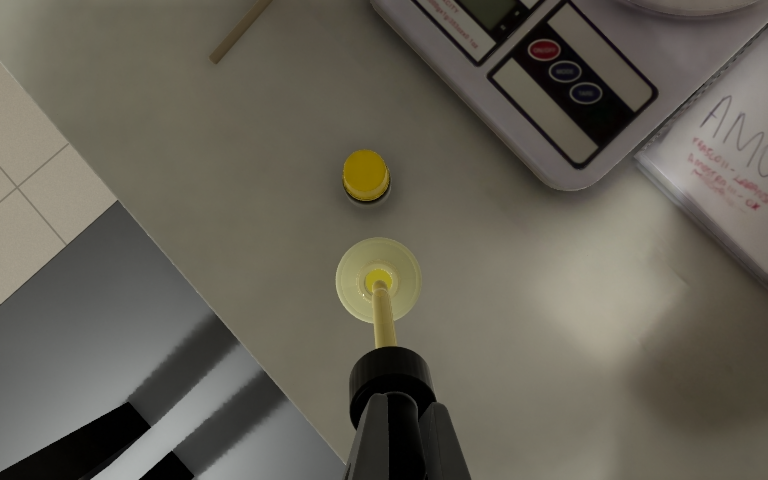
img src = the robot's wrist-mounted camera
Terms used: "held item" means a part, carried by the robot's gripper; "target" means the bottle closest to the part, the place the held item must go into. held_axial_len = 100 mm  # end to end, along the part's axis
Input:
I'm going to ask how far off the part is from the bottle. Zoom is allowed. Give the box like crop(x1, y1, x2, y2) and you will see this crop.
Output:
crop(330, 240, 430, 340)
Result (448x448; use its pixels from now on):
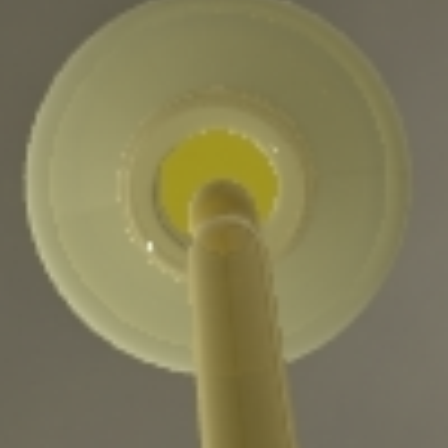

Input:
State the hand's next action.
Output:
Tilt the part's back end 3° to the left and 24° toward the top of the picture, pivoting on its leading end. Then guide it straight in.
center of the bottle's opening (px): (216, 192)
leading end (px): (221, 200)
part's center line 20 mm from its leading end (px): (234, 312)
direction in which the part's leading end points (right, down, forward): [-0.06, -0.36, 0.93]

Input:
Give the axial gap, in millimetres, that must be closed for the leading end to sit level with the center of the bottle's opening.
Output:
Can't tell exactly from nearly end-on: probably 0 to 22 mm. A side view would help.
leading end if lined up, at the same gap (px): (215, 198)
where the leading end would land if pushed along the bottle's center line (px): (222, 194)
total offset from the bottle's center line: 0.6 mm
